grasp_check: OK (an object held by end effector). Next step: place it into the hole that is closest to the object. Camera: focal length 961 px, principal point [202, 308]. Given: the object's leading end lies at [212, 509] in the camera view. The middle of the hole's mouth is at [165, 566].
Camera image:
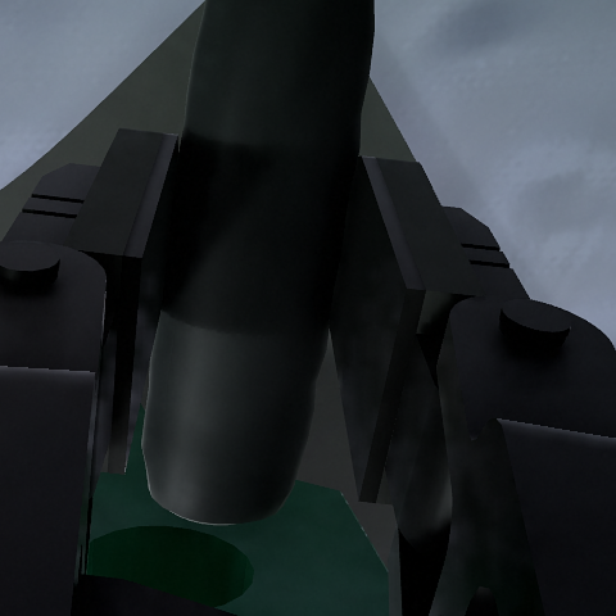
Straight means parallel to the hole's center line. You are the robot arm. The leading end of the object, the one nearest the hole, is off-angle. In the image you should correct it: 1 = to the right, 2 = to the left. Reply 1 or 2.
1

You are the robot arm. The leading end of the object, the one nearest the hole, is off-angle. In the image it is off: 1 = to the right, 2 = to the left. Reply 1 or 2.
2

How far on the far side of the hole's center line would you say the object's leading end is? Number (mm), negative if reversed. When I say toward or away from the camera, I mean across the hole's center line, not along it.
-1

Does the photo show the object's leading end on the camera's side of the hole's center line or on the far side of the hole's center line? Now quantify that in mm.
Camera's side, 1 mm

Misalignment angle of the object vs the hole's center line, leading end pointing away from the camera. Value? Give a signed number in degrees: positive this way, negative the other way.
5

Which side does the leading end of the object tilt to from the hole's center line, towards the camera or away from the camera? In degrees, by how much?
Away, 5 degrees

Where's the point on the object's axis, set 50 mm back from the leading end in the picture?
[271, 167]

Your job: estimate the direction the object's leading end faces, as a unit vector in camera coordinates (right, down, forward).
[-0.13, 0.89, 0.43]

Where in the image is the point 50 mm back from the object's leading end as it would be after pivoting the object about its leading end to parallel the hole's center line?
[250, 155]

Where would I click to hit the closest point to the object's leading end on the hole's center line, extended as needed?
[170, 502]

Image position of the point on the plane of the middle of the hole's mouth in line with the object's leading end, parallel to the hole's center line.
[205, 573]

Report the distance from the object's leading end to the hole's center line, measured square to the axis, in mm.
6 mm
